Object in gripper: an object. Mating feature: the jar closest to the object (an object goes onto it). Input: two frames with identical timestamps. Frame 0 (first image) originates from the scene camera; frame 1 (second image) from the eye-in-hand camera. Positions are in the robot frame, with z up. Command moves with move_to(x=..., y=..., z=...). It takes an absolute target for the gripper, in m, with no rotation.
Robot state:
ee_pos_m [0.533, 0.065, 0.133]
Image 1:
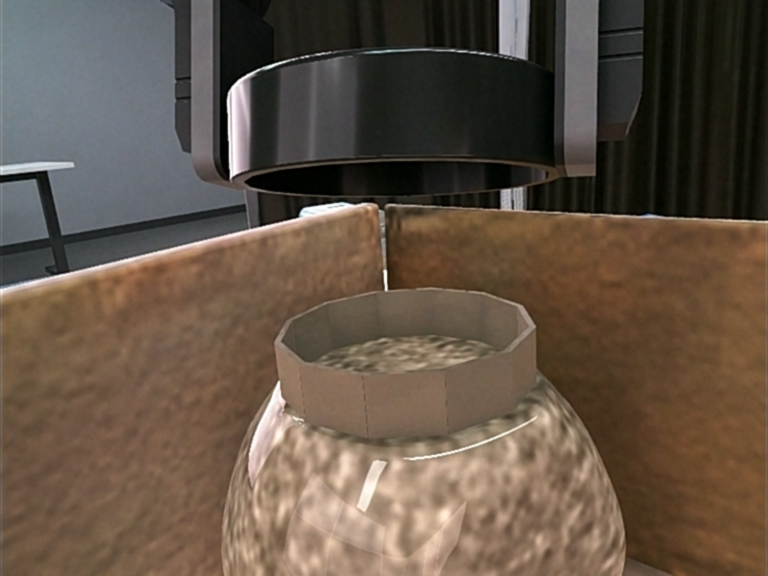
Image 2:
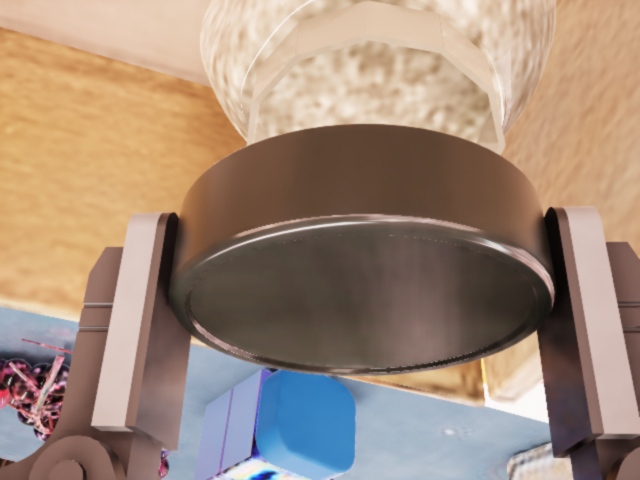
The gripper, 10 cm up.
move_to(x=0.533, y=0.065, z=0.233)

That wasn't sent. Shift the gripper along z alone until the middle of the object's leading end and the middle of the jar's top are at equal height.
move_to(x=0.533, y=0.065, z=0.100)
